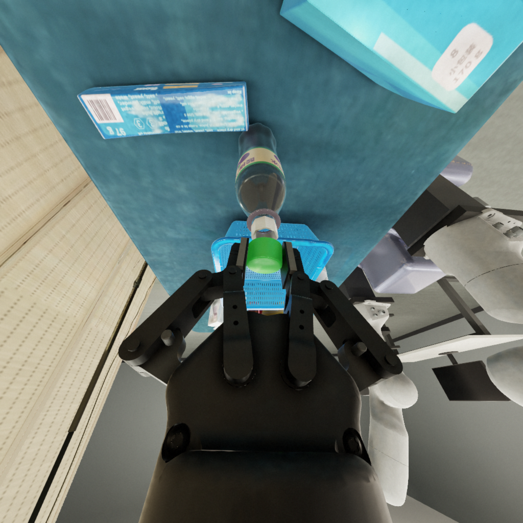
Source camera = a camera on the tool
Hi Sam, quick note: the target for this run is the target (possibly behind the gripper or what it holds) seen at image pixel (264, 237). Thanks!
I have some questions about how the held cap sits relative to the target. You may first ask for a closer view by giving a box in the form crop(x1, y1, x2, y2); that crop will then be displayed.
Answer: crop(220, 200, 320, 300)
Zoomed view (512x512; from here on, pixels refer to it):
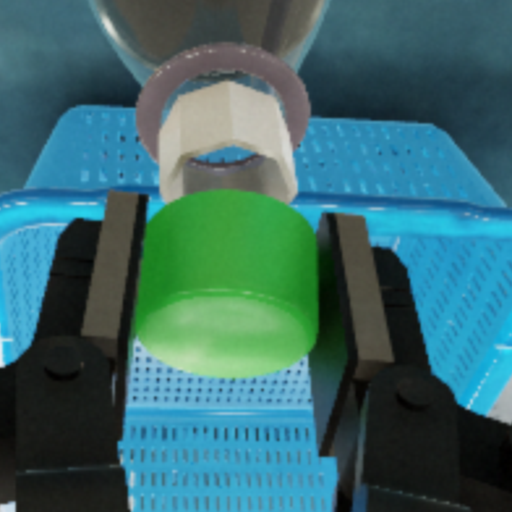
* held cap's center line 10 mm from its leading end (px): [227, 293]
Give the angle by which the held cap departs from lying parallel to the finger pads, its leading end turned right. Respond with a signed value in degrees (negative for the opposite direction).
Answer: 0
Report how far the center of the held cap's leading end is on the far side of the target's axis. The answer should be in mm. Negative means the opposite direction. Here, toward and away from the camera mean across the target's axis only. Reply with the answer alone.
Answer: 1.7
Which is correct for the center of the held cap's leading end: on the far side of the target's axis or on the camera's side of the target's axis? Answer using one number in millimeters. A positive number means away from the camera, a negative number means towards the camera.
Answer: 1.7
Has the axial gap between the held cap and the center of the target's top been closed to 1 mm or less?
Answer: no
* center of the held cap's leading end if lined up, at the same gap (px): [232, 238]
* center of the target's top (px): [229, 192]
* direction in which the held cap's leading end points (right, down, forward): [0.05, -0.85, 0.52]
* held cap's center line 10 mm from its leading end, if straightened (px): [233, 289]
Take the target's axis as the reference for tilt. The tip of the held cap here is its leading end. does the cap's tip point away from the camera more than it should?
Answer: no
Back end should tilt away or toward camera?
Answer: toward
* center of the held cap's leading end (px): [229, 245]
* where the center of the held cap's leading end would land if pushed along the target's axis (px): [226, 199]
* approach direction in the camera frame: [-0.05, -0.79, 0.61]
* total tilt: 9°
